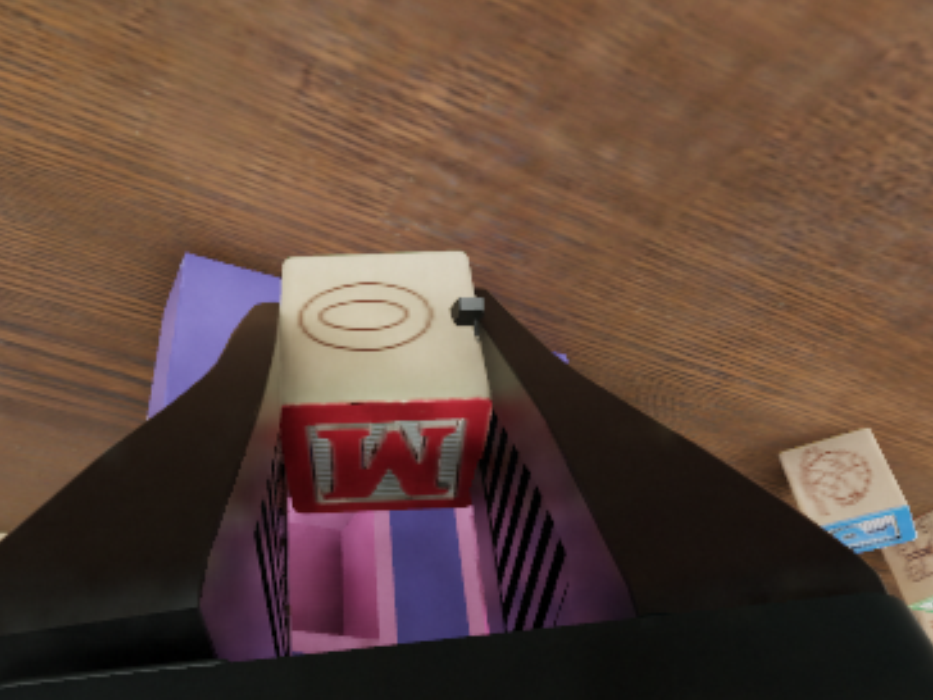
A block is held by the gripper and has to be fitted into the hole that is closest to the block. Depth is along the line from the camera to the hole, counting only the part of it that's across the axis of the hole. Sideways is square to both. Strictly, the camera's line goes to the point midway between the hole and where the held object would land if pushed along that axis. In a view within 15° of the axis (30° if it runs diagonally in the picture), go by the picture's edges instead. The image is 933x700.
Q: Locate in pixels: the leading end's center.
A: (380, 435)
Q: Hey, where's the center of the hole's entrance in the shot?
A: (304, 553)
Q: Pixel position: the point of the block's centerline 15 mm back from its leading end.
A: (379, 383)
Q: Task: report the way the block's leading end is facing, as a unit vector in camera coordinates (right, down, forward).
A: [0.02, 0.65, 0.76]
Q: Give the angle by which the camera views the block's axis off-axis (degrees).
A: 34
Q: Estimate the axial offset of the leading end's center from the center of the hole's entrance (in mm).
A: 37.5
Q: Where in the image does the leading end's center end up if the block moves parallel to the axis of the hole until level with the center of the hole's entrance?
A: (305, 526)
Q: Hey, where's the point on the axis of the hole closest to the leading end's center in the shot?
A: (382, 465)
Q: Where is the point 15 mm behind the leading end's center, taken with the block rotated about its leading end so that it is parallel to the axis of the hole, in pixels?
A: (419, 389)
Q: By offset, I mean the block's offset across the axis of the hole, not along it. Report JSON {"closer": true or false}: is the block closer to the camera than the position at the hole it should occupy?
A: {"closer": false}
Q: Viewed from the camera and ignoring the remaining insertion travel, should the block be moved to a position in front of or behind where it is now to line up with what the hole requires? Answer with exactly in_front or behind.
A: in_front
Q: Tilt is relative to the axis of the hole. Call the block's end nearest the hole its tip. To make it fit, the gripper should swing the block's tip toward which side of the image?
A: Left
